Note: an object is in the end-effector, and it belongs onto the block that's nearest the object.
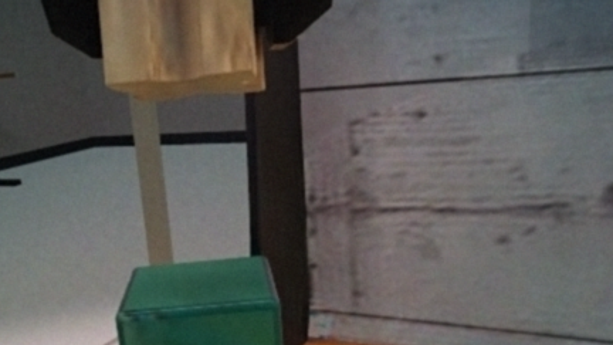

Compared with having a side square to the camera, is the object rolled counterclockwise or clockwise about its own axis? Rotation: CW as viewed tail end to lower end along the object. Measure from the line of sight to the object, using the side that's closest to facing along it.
Clockwise
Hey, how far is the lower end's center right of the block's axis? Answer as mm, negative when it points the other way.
2.6
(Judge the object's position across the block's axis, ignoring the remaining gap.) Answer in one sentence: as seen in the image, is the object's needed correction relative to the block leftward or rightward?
Its needed correction is leftward.
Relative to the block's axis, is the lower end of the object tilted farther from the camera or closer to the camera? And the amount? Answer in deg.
10° closer
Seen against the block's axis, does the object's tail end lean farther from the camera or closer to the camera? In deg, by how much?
10° farther
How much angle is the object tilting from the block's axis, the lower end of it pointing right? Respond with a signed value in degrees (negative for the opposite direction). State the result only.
-2
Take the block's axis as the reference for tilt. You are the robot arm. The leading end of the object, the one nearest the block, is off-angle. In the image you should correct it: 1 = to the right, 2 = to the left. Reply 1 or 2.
1
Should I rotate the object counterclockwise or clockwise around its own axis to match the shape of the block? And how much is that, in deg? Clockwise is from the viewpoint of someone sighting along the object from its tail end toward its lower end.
8° counterclockwise
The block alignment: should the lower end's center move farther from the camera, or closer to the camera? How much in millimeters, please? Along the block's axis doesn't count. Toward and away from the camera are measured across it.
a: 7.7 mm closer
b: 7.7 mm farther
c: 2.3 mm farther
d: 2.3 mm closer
c
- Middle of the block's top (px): (198, 280)
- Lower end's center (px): (191, 88)
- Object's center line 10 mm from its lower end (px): (187, 31)
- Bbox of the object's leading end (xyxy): [103, 71, 265, 102]
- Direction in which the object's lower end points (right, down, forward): [0.07, 0.99, 0.11]
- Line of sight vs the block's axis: 71°
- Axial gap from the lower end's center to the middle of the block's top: 36.7 mm
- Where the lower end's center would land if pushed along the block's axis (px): (211, 283)
